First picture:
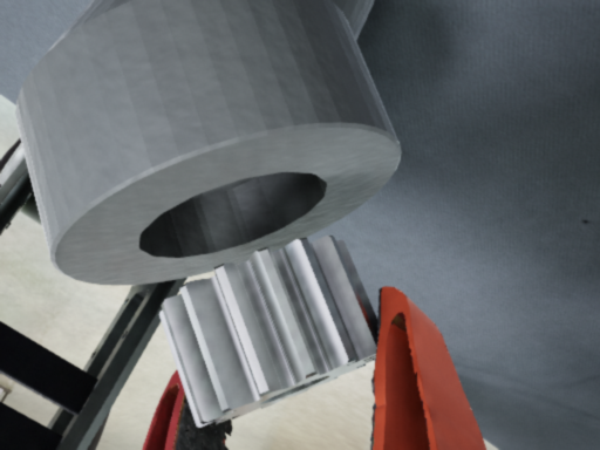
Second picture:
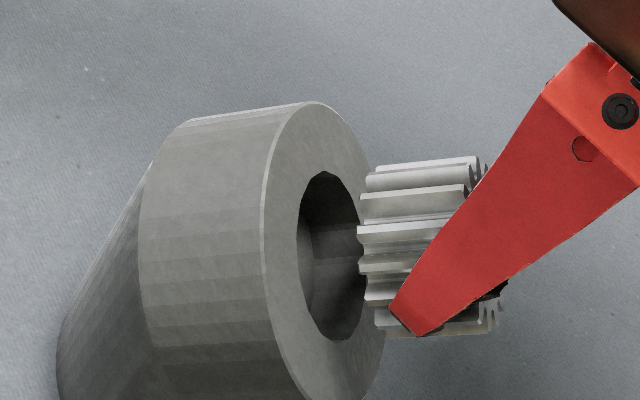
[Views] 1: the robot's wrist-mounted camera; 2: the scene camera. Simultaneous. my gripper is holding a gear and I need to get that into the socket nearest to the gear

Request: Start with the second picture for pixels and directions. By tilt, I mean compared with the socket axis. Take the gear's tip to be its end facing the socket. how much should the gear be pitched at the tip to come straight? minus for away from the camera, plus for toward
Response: -2°
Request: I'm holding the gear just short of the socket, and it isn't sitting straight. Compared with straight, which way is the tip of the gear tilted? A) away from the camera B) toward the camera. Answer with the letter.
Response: B
